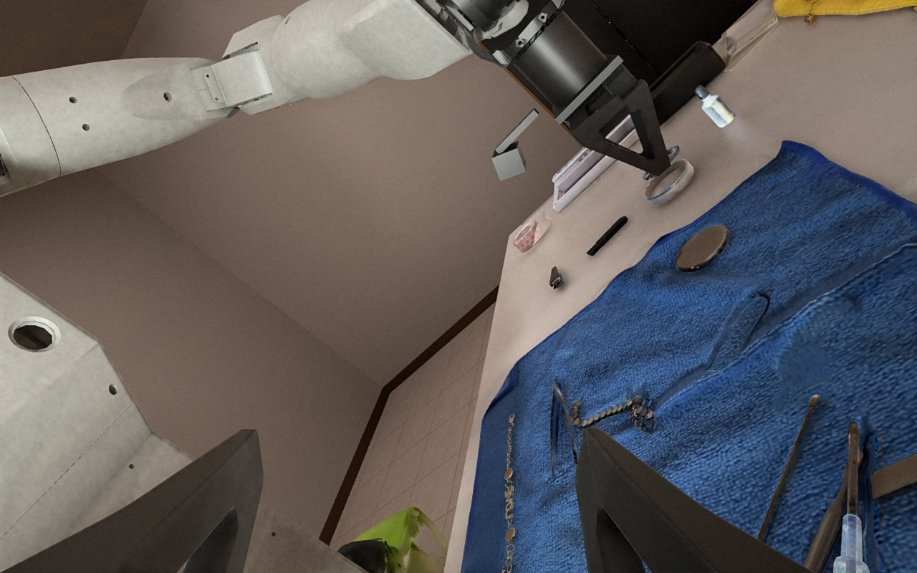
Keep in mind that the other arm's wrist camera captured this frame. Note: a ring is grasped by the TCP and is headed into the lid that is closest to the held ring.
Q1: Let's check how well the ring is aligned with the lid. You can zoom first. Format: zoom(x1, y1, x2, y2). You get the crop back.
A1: zoom(620, 110, 730, 220)
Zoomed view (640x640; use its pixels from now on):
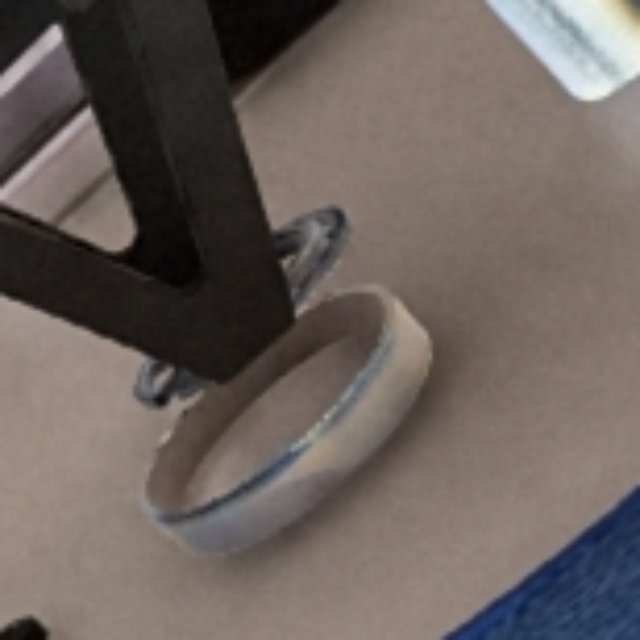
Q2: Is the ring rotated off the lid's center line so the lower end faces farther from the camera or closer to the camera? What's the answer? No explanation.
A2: closer
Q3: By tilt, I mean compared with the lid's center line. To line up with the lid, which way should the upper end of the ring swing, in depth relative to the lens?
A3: Toward the lens
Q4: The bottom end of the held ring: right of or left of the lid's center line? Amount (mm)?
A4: 7 mm right
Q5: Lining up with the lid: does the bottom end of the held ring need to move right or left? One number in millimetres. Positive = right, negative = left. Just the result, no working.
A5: -7
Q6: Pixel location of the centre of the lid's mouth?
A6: (262, 402)
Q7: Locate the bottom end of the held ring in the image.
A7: (246, 316)
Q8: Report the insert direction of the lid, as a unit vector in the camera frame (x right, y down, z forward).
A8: [0.74, 0.63, 0.22]
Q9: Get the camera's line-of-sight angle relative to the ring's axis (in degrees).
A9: 74
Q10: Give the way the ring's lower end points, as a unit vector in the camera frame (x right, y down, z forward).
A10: [0.75, 0.64, 0.17]
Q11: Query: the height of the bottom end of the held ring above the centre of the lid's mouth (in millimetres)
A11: 12
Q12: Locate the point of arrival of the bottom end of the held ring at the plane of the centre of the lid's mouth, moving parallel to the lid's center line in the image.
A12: (299, 370)
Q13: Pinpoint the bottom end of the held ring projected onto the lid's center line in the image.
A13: (210, 348)
